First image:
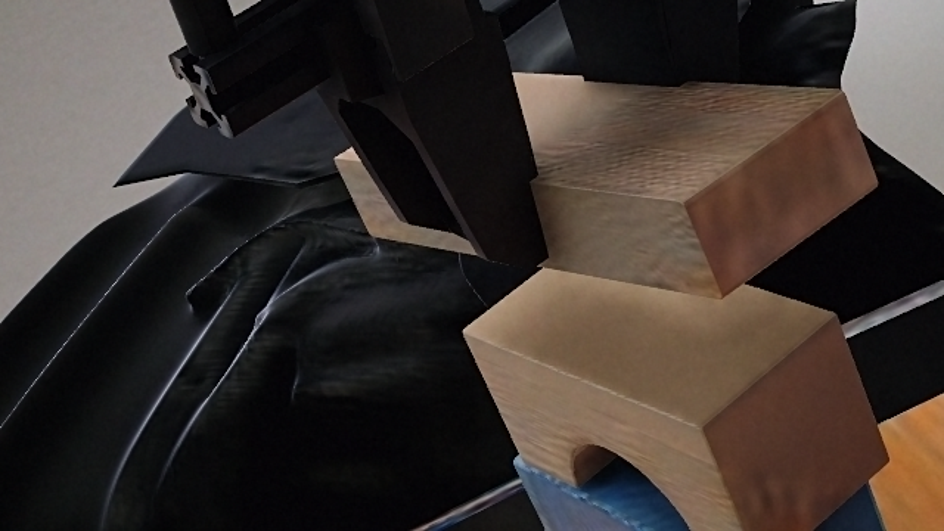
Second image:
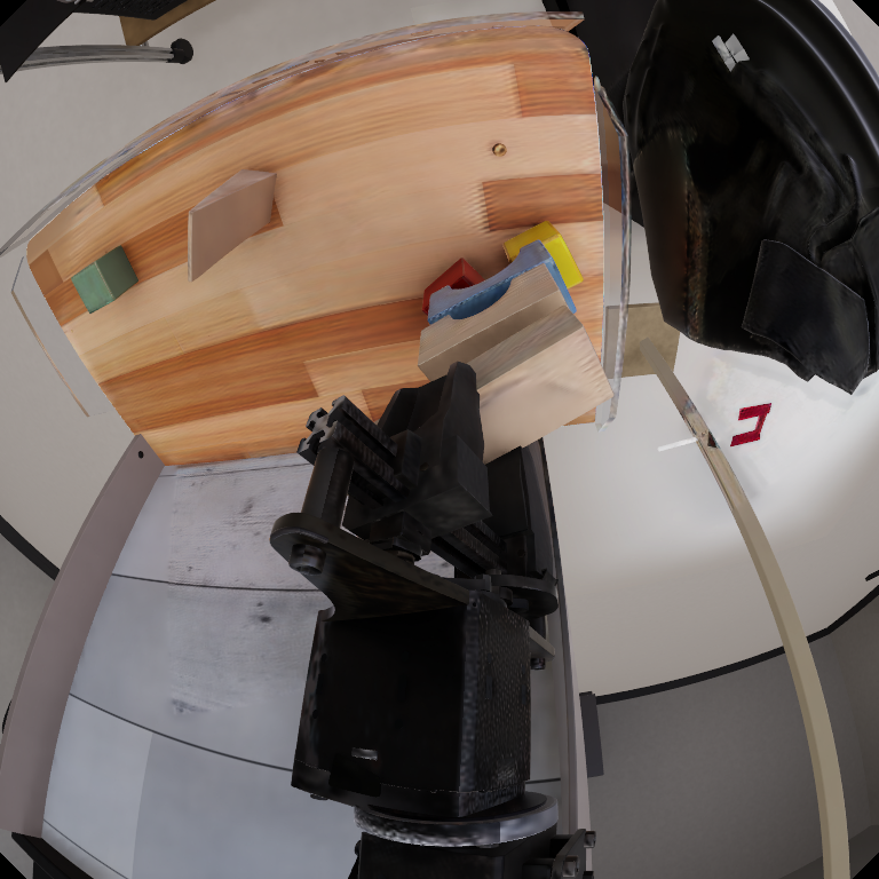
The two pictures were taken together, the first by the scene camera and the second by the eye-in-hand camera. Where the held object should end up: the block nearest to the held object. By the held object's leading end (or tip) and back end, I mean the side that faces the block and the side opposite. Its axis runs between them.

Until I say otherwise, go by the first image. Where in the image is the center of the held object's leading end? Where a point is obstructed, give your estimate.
(600, 214)
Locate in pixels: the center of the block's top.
(638, 321)
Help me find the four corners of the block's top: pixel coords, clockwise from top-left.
(456, 330), (586, 230), (840, 310), (701, 428)
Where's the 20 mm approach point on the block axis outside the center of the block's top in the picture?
(595, 217)
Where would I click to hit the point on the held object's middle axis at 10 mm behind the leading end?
(574, 154)
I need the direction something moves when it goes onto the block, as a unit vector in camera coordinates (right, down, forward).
[0.36, 0.80, 0.47]
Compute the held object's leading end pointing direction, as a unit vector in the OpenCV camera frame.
[0.39, 0.86, 0.34]
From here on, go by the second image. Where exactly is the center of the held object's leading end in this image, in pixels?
(461, 410)
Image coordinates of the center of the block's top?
(504, 357)
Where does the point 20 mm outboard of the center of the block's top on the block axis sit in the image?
(510, 388)
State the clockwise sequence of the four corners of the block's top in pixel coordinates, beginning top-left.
(415, 366), (560, 288), (591, 350), (457, 415)
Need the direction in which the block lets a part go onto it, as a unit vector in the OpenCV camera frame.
[0.02, -0.69, 0.72]
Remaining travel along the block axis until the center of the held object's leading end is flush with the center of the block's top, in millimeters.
29 mm
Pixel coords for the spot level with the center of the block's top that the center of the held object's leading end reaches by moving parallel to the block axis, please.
(459, 360)
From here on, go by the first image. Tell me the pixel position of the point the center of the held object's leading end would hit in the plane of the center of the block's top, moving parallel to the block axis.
(666, 373)
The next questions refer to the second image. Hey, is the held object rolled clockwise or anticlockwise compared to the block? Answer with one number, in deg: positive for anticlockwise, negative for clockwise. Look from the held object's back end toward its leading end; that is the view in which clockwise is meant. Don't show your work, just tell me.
0
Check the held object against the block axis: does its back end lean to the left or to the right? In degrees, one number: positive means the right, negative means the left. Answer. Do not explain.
8
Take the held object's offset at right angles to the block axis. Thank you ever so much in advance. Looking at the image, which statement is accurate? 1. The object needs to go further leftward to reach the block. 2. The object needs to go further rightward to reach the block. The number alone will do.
2
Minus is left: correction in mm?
17 mm
